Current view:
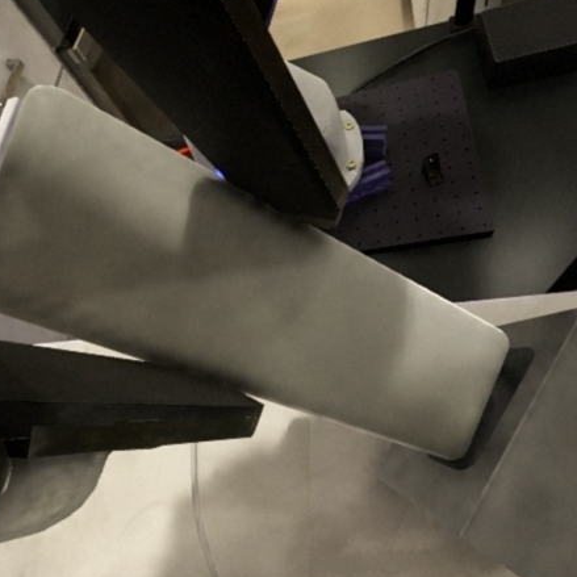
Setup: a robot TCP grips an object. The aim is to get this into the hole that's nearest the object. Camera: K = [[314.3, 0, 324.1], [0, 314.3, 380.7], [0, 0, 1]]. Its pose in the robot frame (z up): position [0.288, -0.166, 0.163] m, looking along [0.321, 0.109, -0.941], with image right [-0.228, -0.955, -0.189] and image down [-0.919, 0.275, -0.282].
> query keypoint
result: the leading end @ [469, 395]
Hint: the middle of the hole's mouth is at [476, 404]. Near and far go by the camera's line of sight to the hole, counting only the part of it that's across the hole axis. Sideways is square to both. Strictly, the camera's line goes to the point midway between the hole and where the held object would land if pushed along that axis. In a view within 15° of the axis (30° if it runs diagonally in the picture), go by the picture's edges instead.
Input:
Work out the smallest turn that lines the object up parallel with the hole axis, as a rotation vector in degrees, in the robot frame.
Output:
[1, 10, -13]

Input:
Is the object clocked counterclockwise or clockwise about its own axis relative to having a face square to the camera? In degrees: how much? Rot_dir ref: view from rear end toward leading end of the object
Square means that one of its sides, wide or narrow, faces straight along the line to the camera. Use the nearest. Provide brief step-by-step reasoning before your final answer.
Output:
Across its leading end, its midline runs from [446, 451] to [492, 339]
Square to the camera, that would run from [442, 449] to [497, 339]
So it's rolled about 6° counterclockwise
Answer: counterclockwise, 6°

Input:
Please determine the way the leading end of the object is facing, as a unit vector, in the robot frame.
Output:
[-0.40, -0.72, -0.57]

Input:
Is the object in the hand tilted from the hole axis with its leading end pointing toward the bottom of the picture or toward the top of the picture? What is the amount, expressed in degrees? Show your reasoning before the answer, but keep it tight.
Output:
Leading end at [469, 395]
50 mm back along its center line: [325, 334]
If it were straight, that would be at [340, 295]
The difference has a component of 37.3 px toward the bottom of the picture
At about 3.82 px/mm, that's 37.3 / 3.82 = 9.8 mm
Its rear end leans asin(9.8 / 50) = 11° that way, so its leading end points toward the top of the picture
Answer: up, 11°

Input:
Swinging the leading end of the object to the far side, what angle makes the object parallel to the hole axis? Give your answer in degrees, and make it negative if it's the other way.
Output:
-12

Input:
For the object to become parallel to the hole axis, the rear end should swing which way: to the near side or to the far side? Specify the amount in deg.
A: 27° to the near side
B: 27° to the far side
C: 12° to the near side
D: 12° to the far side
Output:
D

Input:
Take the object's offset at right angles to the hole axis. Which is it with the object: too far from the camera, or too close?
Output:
Too close to the camera, 1.7 mm.

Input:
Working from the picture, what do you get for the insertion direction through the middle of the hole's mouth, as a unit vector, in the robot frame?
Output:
[-0.64, -0.59, -0.49]

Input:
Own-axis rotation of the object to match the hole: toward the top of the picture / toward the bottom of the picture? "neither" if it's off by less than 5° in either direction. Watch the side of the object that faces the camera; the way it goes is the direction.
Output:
up

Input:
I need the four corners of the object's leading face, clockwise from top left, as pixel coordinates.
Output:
[471, 338], [516, 340], [466, 462], [429, 442]

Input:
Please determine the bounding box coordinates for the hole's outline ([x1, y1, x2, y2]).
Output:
[421, 344, 541, 475]

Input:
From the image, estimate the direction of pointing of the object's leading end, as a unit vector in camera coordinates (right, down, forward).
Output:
[0.88, 0.33, 0.33]
